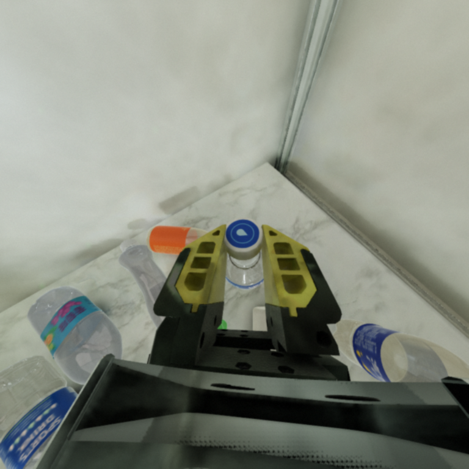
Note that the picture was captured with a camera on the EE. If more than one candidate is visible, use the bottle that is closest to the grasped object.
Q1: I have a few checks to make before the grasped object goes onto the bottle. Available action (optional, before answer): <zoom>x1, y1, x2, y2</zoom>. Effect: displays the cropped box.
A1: <zoom>180, 180, 280, 280</zoom>
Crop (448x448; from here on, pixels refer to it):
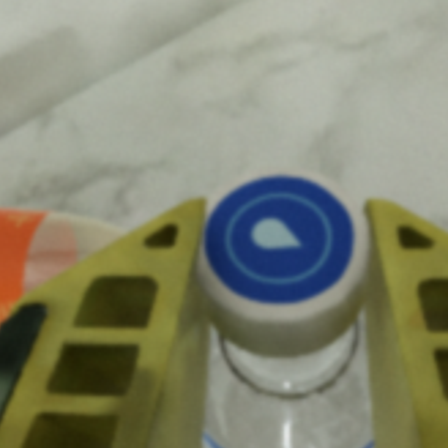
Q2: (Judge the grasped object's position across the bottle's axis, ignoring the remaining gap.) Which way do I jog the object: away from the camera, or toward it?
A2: toward
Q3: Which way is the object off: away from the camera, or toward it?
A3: away
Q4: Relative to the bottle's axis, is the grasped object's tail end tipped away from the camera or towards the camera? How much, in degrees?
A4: away, 8 degrees
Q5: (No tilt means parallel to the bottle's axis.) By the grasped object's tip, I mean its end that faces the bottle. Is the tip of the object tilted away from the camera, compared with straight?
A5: No
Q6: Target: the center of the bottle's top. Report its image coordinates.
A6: (286, 308)
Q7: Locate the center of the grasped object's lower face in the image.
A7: (281, 279)
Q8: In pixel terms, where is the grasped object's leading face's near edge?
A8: (288, 359)
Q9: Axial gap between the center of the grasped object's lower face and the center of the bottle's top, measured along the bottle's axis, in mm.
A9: 10 mm
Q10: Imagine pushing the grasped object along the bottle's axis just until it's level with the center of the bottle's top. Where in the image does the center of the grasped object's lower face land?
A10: (283, 295)
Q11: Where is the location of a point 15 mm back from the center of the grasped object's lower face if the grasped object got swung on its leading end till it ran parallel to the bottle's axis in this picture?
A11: (278, 248)
